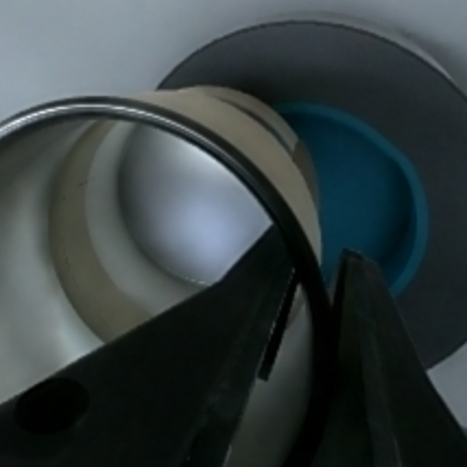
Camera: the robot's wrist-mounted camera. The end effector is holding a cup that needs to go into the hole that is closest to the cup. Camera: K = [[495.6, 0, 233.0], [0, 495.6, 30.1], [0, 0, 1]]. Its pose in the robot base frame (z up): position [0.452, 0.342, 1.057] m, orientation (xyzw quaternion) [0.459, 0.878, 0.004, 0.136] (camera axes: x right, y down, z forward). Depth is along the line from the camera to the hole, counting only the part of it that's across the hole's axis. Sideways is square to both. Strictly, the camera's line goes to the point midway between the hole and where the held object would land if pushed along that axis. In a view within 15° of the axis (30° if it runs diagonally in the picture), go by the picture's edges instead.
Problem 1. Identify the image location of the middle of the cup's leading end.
(211, 187)

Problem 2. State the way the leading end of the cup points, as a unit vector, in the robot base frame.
[0.14, 0.05, -0.99]

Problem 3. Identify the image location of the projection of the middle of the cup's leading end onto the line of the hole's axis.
(300, 222)

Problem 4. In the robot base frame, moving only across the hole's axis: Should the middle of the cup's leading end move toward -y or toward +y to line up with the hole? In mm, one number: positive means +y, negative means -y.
28.8

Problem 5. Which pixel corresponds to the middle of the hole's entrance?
(301, 214)

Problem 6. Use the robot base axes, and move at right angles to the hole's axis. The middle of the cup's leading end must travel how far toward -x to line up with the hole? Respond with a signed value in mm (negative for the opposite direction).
9.2

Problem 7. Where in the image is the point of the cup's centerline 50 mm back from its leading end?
(159, 252)

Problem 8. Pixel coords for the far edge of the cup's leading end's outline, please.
(176, 274)

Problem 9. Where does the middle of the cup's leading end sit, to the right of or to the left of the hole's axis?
Left

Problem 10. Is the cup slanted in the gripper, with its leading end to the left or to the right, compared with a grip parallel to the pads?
Left

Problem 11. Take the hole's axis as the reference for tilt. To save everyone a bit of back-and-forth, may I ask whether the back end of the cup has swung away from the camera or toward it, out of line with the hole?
Toward

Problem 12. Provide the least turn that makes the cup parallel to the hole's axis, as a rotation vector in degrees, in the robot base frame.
[-3, 8, 0]

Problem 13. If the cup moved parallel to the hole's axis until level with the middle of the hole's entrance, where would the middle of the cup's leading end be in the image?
(216, 180)
